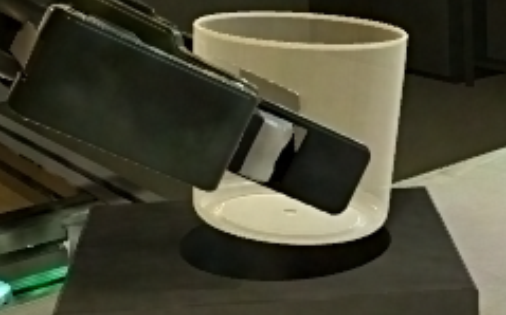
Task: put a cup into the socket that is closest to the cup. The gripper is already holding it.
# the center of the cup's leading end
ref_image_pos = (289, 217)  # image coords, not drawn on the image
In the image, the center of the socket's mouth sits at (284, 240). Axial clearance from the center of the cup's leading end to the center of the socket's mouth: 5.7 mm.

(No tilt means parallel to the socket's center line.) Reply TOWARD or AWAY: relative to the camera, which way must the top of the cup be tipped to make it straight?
TOWARD
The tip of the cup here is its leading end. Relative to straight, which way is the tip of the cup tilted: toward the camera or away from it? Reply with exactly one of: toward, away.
toward
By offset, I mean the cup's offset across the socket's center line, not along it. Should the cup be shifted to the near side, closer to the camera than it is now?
Yes
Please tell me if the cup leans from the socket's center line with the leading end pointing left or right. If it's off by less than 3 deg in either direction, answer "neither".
left
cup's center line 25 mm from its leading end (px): (294, 138)
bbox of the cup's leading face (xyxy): [196, 190, 382, 247]
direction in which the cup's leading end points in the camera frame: [-0.05, 0.99, 0.13]
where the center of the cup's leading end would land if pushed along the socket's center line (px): (290, 234)
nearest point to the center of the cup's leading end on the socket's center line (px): (283, 222)
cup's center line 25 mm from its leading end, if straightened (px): (285, 139)
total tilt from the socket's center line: 6 deg
